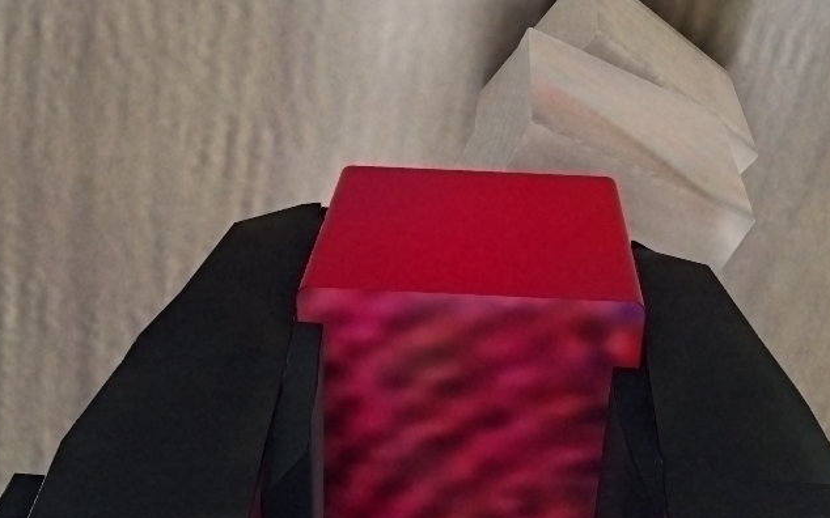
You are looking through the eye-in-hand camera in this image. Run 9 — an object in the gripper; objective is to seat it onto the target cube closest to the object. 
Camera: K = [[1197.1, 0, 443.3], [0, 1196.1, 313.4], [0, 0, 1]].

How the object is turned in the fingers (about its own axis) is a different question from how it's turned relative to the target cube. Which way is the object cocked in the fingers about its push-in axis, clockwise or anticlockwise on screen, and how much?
anticlockwise, 2°
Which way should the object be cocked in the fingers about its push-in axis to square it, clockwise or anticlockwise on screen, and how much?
clockwise, 2°
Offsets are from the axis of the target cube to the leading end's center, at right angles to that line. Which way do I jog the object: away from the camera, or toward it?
away
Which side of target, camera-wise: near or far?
Near.
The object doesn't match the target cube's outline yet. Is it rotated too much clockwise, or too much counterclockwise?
It's rotated too much counterclockwise.
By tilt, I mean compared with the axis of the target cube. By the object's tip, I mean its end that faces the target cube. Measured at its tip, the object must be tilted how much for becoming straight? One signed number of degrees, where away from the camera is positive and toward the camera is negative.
-6°
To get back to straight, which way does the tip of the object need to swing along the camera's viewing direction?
Toward the camera
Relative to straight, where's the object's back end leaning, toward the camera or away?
It's leaning toward the camera.
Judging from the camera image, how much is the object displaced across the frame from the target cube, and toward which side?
13.0 mm toward the left
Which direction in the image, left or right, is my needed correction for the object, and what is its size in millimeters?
Right, 13.0 mm
